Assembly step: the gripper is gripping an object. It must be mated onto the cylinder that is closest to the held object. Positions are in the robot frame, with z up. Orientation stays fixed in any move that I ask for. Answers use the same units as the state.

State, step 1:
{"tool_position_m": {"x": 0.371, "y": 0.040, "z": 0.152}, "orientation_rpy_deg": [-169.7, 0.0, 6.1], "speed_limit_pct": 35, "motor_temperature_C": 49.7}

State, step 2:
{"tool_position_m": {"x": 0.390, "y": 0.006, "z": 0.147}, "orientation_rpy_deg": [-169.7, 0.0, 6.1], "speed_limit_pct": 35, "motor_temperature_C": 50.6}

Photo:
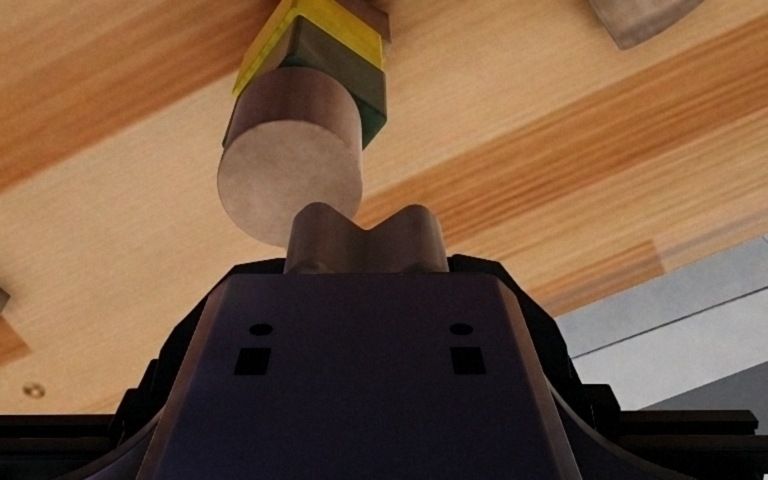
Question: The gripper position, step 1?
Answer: {"x": 0.371, "y": 0.040, "z": 0.152}
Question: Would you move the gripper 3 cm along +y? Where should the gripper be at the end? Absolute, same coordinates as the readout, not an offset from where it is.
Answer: {"x": 0.390, "y": 0.036, "z": 0.147}
